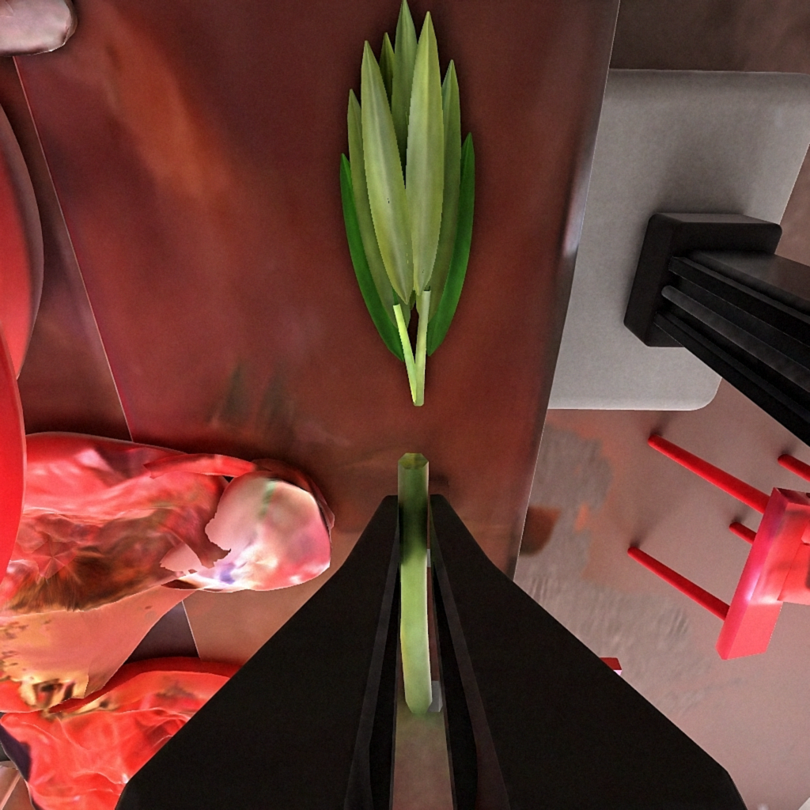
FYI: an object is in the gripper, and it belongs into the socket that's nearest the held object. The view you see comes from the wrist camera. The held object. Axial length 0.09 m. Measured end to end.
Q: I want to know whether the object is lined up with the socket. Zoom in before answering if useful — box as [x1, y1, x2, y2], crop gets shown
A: [370, 620, 500, 750]
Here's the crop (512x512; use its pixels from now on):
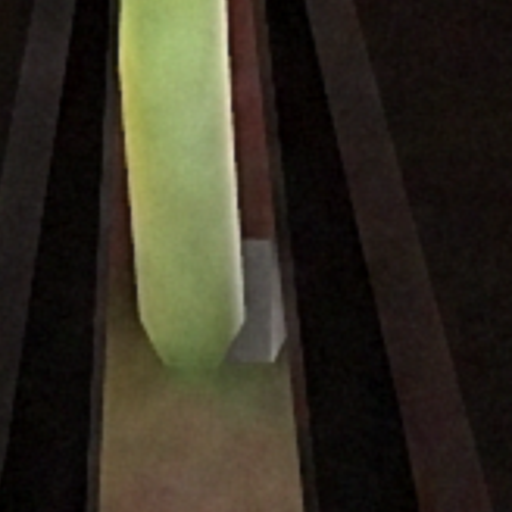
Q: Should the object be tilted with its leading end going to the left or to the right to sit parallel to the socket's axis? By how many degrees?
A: 0°
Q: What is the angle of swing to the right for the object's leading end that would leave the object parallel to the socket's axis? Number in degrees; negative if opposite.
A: 0
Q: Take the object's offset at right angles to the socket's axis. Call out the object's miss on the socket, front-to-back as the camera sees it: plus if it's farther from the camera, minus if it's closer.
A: -2 mm
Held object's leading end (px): (192, 319)
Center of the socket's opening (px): (234, 298)
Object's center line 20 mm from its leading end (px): (188, 164)
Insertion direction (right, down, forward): [0.04, 0.87, 0.50]
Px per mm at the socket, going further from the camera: 13.2
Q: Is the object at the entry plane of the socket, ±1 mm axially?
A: Yes
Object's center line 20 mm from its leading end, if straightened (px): (185, 160)
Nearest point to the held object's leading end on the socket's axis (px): (234, 297)
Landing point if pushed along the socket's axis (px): (192, 320)
